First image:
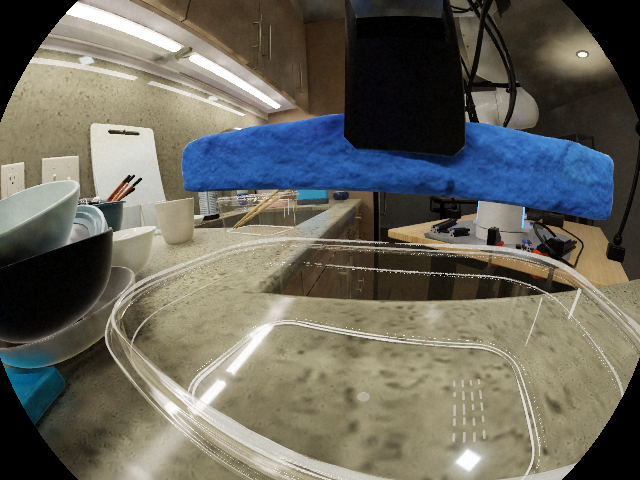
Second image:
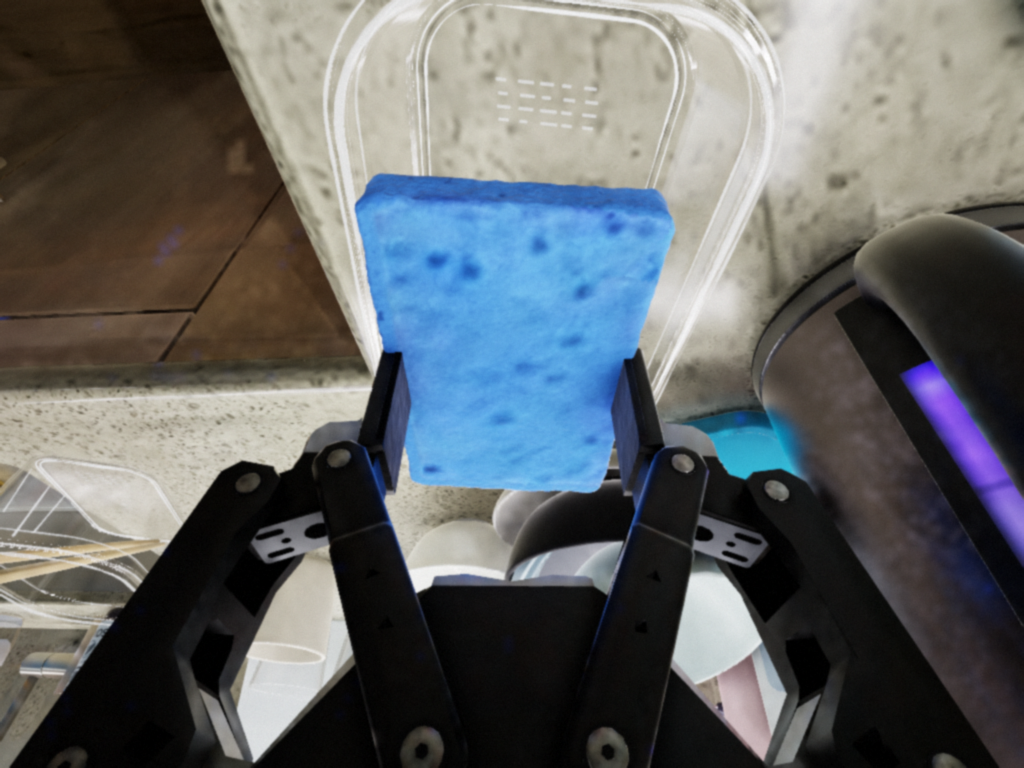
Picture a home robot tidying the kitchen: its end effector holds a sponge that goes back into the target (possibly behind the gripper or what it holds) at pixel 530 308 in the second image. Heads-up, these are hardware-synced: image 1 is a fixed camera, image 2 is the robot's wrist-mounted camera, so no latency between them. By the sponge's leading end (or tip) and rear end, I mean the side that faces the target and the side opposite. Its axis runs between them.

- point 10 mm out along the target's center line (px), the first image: x=370, y=257

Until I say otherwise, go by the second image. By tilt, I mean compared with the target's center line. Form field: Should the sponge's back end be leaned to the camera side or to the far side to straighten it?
The back end should be leaned 3.7° to the far side.

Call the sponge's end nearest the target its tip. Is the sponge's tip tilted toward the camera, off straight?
No.
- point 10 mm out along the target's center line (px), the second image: x=529, y=327
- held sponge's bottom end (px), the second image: x=511, y=355
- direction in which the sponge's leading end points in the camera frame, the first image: [-0.01, 0.97, 0.24]

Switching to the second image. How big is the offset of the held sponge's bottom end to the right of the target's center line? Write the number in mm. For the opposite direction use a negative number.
-5.8

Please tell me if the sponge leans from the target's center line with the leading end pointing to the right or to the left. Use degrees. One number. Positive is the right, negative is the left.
0.3
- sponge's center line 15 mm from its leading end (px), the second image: x=509, y=389

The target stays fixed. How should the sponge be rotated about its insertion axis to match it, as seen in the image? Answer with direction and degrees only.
clockwise 3.3 degrees
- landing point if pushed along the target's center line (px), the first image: x=393, y=280
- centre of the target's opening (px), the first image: x=370, y=286
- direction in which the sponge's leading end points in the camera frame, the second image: [0.04, -0.72, 0.70]
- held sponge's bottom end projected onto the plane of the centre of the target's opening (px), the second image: x=514, y=291

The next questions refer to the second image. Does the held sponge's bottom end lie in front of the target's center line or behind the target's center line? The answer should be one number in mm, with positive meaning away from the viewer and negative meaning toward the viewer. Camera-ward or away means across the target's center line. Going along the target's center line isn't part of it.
-7.6

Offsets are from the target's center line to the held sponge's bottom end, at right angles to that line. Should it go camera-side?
No.
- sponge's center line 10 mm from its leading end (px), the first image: x=395, y=158
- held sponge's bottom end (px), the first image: x=395, y=189
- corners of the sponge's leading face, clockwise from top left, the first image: x=176, y=193, x=289, y=185, x=509, y=199, x=618, y=226

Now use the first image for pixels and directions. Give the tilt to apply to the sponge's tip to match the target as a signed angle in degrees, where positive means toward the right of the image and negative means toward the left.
+3.7°

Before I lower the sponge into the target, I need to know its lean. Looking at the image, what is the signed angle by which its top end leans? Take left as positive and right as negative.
-3.7°
